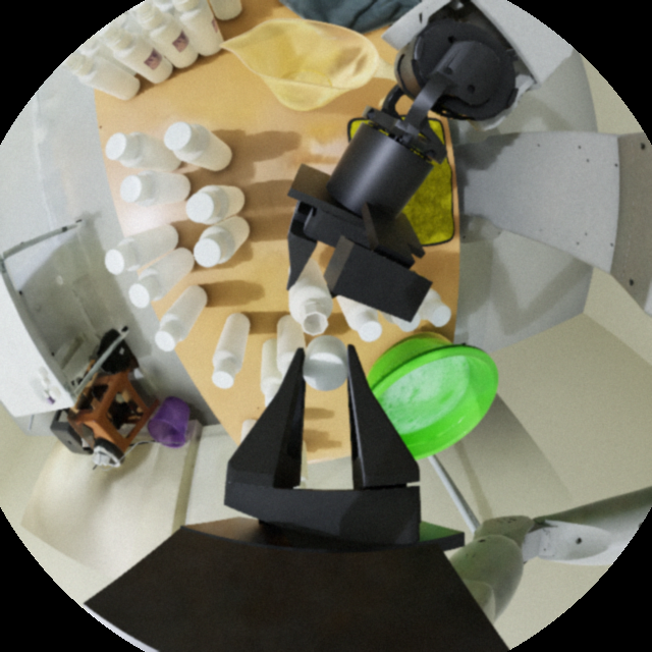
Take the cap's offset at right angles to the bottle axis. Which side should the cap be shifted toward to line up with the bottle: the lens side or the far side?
the lens side
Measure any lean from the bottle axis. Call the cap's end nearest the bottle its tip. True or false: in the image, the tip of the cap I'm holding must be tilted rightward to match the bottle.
False
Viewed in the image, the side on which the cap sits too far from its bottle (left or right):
Right
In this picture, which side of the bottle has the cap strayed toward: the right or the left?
It has strayed toward the right.
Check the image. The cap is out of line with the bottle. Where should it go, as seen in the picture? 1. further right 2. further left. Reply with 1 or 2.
2
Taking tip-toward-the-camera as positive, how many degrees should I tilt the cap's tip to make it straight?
9.9 degrees
